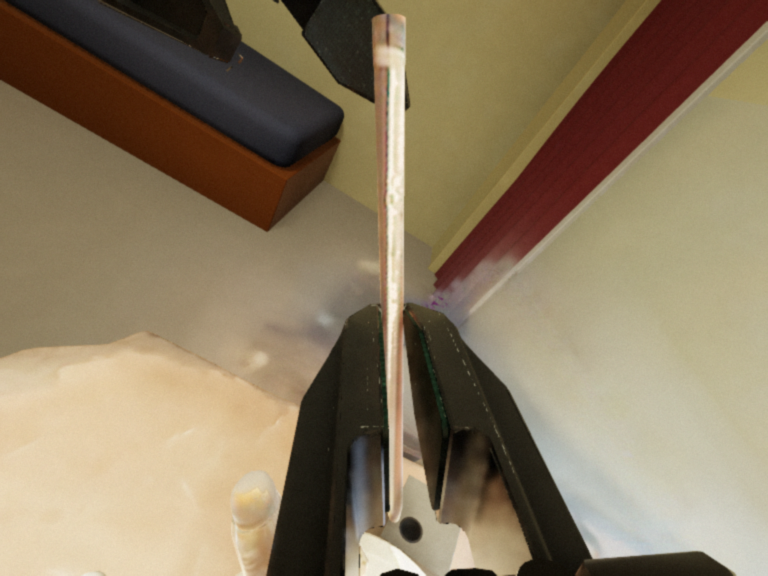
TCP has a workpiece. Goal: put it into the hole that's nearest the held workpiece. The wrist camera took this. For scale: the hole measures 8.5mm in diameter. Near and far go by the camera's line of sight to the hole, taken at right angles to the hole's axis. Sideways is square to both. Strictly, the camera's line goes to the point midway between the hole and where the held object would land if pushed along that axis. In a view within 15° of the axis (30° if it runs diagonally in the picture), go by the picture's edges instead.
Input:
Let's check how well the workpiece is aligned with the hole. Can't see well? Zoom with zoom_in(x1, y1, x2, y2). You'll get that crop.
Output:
zoom_in(330, 466, 440, 576)
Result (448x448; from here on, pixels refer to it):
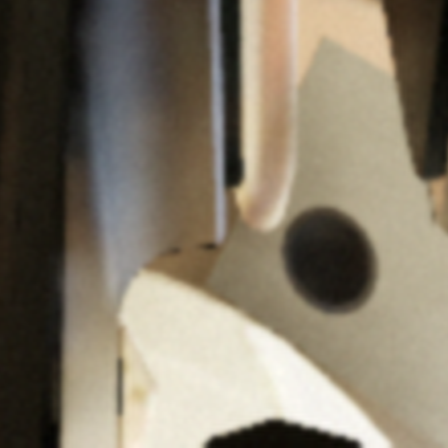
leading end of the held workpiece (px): [262, 206]
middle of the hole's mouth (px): [330, 259]
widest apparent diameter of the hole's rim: 93 px
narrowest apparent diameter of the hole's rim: 76 px
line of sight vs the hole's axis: 31 degrees
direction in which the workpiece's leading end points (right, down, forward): [0.02, 0.91, 0.42]
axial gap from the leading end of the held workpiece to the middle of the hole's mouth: 2.4 mm
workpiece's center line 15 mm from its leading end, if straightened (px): [291, 119]
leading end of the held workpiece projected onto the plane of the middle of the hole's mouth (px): [258, 219]
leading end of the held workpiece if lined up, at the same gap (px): [335, 246]
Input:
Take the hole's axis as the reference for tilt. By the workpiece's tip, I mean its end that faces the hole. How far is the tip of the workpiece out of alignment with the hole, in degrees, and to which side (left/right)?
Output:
11 degrees, right
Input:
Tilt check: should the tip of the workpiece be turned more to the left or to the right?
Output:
left
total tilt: 11 degrees
